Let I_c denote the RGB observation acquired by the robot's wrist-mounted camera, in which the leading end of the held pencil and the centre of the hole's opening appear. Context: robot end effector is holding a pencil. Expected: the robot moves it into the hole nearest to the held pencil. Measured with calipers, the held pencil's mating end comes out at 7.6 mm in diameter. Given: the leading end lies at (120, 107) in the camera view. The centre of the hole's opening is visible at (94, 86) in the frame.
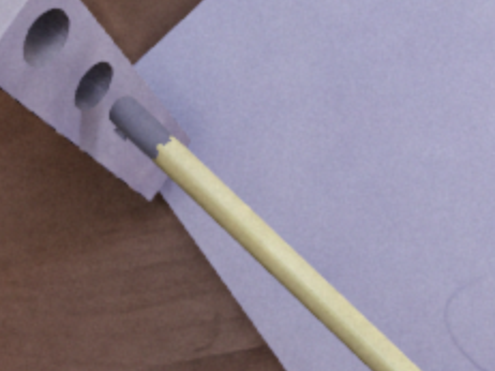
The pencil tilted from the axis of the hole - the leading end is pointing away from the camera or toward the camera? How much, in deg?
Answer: away, 9 deg
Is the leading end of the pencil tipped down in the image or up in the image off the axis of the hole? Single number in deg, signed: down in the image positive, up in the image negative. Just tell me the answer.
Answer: -6
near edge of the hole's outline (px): (81, 77)
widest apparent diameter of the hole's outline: 55 px
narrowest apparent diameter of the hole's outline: 29 px
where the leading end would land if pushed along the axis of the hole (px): (92, 86)
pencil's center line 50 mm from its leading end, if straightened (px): (304, 248)
